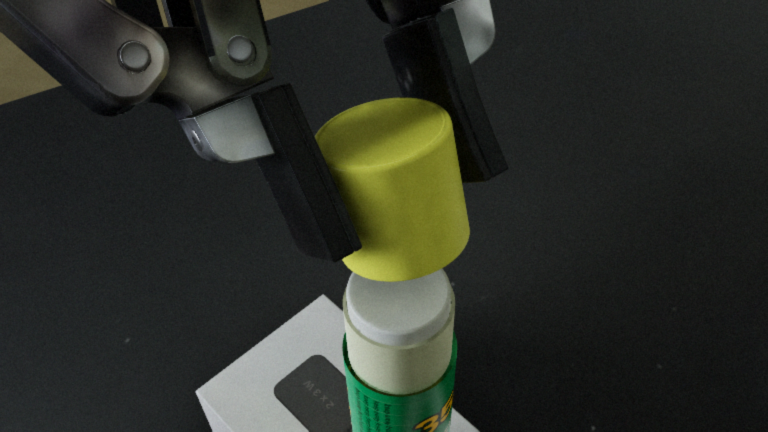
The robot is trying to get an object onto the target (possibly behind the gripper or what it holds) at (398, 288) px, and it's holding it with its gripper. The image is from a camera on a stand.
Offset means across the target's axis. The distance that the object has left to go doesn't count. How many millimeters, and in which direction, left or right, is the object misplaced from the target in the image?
1 mm, right
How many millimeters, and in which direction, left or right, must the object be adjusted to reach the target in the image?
1 mm, left
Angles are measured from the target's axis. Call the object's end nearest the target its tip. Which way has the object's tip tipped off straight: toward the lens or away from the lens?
Toward the lens, by 13°.
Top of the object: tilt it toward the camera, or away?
Toward
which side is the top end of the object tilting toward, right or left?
left
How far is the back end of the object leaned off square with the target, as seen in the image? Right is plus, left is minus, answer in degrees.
-10°
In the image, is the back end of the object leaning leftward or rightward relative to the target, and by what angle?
Leftward, 10°
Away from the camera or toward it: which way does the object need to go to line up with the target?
toward
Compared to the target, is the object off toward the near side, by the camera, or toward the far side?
Toward the far side, 7 mm.
